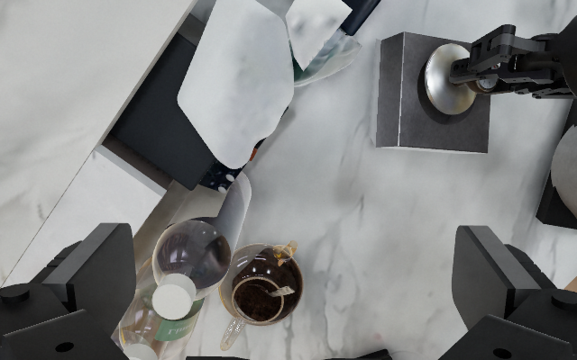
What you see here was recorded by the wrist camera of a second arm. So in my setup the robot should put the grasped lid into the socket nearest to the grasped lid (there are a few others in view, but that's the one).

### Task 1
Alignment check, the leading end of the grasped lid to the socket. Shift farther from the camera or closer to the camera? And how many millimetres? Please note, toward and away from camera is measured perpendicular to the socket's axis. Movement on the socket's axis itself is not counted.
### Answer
farther, 1 mm
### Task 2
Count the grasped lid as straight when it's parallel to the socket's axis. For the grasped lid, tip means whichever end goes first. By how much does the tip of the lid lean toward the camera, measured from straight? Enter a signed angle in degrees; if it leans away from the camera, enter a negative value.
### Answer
5°
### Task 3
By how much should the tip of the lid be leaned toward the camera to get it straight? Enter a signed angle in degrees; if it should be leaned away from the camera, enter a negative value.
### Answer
-5°
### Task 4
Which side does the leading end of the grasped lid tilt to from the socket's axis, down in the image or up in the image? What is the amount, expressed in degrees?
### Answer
up, 2°
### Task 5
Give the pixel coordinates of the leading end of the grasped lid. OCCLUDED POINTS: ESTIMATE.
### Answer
[451, 79]
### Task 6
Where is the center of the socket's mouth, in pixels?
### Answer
[447, 88]
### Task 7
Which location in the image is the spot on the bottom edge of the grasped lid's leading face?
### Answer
[456, 114]
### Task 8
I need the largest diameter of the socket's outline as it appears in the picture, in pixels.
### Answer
73 px
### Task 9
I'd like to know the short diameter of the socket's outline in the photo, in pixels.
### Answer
59 px
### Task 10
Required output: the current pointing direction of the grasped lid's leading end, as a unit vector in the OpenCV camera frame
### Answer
[-0.47, -0.04, 0.88]
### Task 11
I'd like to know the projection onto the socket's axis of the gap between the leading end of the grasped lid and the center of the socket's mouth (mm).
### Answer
9 mm
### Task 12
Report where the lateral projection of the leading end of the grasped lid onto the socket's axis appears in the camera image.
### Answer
[453, 87]
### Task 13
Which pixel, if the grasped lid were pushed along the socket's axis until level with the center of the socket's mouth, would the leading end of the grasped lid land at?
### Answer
[445, 80]
